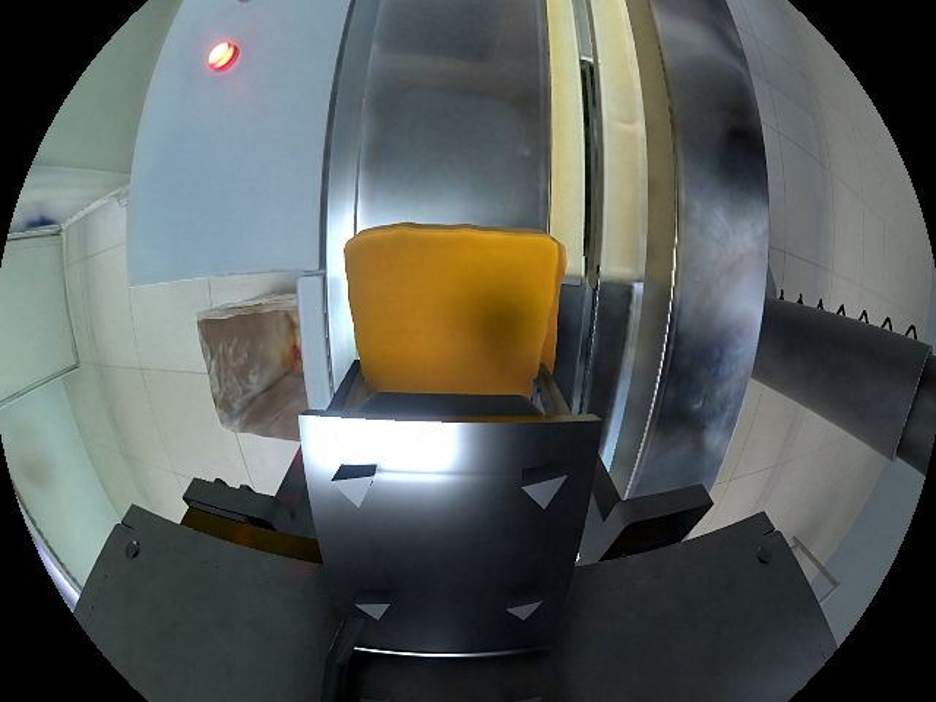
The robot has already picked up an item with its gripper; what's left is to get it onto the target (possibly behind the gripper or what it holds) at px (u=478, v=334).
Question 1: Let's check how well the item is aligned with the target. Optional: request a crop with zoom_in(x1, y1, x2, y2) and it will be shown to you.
zoom_in(210, 30, 660, 480)
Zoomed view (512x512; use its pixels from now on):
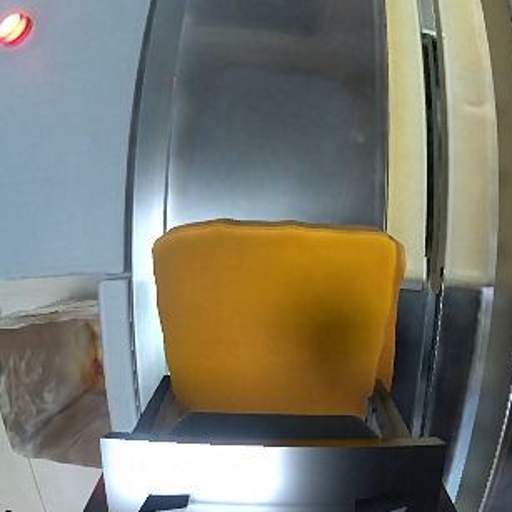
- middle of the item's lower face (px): (271, 342)
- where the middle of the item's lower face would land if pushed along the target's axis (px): (273, 330)
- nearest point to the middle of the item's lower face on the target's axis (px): (309, 359)
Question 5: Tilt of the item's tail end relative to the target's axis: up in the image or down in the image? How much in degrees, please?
down, 15 degrees
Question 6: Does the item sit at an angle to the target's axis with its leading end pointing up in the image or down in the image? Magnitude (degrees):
up, 15 degrees
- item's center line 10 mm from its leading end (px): (271, 357)
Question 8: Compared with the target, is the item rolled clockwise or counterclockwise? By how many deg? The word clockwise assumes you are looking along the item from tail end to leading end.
counterclockwise, 1 degree
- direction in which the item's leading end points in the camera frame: [-0.04, -0.51, 0.86]
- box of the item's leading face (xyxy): [164, 217, 389, 436]
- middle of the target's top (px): (305, 346)
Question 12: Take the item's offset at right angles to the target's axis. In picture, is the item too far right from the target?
No
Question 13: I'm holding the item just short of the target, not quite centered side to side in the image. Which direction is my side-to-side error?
Leftward.
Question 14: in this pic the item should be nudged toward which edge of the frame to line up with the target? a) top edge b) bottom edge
b
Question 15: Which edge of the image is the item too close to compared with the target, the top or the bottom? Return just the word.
top
